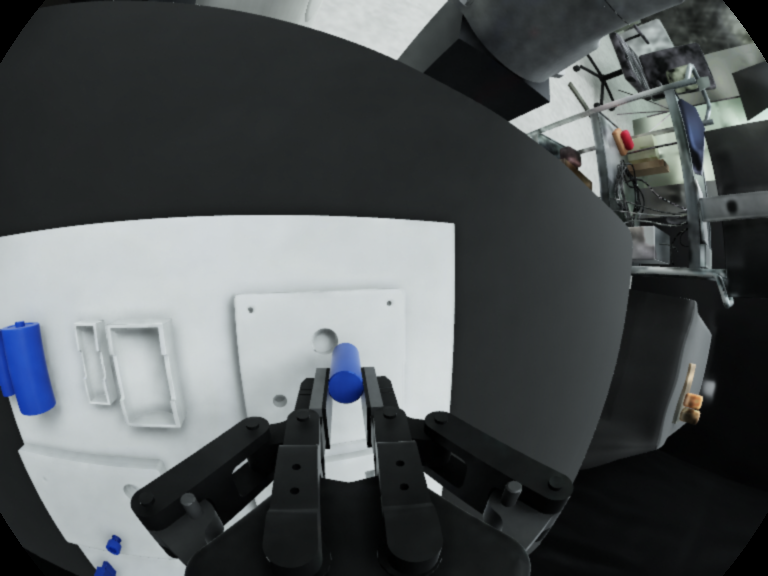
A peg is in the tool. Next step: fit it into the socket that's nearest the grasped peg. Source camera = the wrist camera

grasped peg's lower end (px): (345, 355)
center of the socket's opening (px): (324, 341)
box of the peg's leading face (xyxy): [332, 342, 359, 368]
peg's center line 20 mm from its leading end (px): (345, 366)
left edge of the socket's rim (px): (311, 342)
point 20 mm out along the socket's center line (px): (331, 349)
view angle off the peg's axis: 17 degrees
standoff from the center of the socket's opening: 1.68 cm
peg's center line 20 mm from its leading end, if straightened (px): (355, 365)
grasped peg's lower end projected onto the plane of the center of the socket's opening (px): (338, 348)
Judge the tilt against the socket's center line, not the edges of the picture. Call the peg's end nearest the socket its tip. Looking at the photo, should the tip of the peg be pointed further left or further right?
It should be pointed further left.
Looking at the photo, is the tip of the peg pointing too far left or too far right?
It's pointing too far right.
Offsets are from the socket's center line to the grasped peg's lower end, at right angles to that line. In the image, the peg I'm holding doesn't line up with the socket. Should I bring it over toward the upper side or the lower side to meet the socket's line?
upper
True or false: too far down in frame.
True
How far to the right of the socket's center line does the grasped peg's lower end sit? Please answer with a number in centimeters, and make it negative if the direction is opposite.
0.91
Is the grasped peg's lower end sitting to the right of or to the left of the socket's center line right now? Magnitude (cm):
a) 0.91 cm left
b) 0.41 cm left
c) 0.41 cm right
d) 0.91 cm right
d
